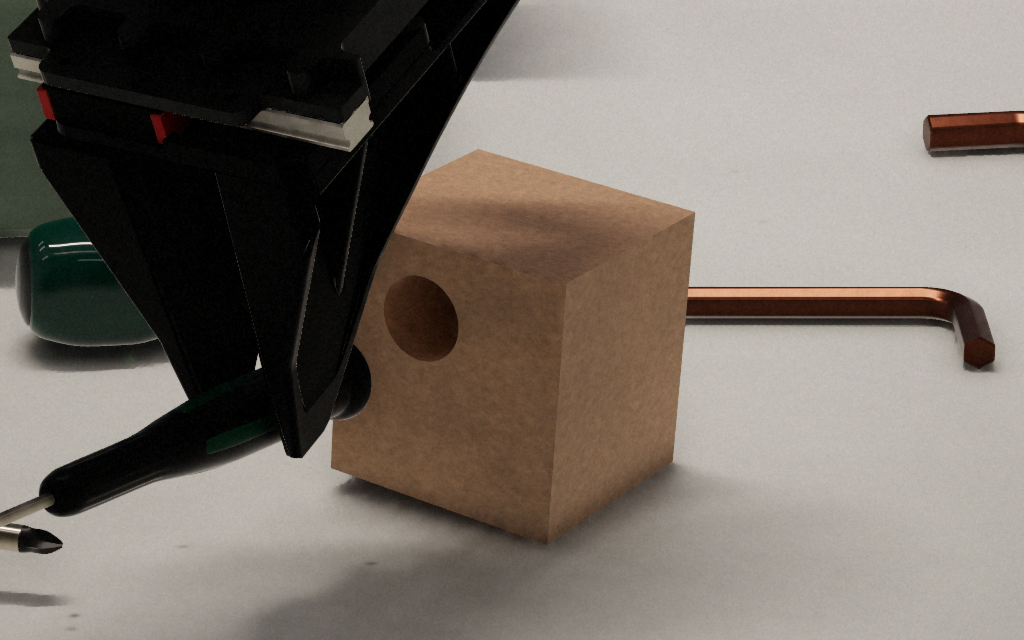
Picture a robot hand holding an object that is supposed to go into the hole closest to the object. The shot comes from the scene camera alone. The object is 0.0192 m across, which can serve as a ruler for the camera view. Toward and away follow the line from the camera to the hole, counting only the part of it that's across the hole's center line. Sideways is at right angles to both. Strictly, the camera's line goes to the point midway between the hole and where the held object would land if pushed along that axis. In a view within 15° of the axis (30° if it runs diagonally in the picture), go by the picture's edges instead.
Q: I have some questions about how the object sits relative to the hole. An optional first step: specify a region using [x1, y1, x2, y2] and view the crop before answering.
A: [100, 210, 480, 590]
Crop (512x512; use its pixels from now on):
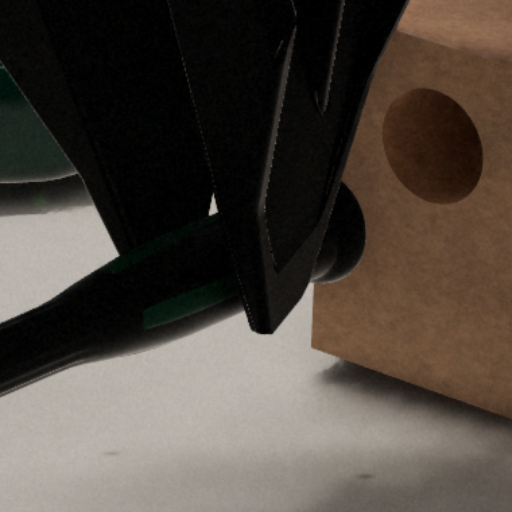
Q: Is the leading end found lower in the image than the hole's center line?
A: yes
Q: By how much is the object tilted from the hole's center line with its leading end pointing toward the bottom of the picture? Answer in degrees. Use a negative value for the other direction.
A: +3
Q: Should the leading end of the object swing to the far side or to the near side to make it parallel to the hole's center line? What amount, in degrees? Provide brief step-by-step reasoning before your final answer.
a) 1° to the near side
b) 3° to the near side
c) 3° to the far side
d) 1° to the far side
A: If it were straight, the object would be seen about 42° from end-on
It's seen about 39° from end-on
Its rear end leans 42 - 39 = 3° to the near side, so its leading end points to the far side
Final answer: b
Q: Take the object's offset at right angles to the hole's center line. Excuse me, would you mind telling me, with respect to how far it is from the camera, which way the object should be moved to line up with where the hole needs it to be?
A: Nearer the camera
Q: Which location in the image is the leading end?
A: (323, 222)
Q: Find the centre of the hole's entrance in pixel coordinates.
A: (432, 146)
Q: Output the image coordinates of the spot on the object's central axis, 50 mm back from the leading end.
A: (135, 302)
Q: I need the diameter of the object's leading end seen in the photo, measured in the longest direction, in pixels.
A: 117 px
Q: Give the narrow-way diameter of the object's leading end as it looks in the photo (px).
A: 91 px
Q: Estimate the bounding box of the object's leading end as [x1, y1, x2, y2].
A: [275, 165, 371, 278]
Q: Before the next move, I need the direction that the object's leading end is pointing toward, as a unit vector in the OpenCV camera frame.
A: [0.53, -0.23, 0.81]
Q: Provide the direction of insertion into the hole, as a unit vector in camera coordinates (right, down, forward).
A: [0.55, -0.30, 0.78]
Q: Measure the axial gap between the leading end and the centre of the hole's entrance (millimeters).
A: 27.3 mm
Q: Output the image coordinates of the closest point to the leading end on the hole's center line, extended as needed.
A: (336, 197)
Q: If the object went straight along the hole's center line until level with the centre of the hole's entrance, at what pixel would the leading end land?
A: (419, 170)
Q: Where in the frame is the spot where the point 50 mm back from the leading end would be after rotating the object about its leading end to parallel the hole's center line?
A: (131, 325)
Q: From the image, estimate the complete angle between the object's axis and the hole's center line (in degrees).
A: 5°
